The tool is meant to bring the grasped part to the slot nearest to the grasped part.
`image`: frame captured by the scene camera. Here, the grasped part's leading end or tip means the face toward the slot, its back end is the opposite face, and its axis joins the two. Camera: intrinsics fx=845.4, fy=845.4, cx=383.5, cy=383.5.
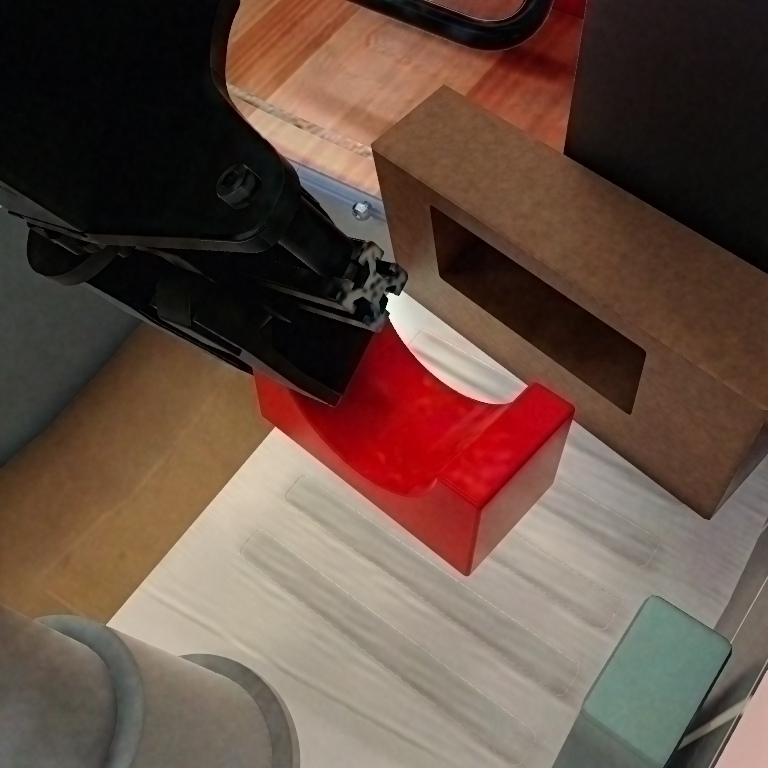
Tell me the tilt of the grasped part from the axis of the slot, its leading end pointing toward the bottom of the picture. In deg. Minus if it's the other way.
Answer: 1
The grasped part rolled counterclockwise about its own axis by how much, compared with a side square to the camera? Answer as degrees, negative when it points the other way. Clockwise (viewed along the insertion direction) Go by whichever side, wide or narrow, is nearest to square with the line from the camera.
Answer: 25
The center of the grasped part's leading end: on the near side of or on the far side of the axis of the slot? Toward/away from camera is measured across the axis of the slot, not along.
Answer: Near side
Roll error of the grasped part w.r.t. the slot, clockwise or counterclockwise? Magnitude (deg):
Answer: Counterclockwise, 1 degree
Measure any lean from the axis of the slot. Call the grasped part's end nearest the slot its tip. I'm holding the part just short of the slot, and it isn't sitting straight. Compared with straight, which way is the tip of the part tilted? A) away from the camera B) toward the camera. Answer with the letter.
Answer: A
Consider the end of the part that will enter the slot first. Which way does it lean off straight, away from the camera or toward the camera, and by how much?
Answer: Away from the camera, 13°
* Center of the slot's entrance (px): [529, 309]
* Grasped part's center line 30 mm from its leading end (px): [355, 455]
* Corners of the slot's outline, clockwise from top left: [429, 203], [647, 351], [630, 416], [439, 277]
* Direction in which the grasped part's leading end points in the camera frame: [0.67, -0.58, 0.46]
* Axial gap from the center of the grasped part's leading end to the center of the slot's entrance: 26.3 mm
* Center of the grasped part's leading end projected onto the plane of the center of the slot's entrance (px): [529, 294]
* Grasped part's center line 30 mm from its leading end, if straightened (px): [350, 463]
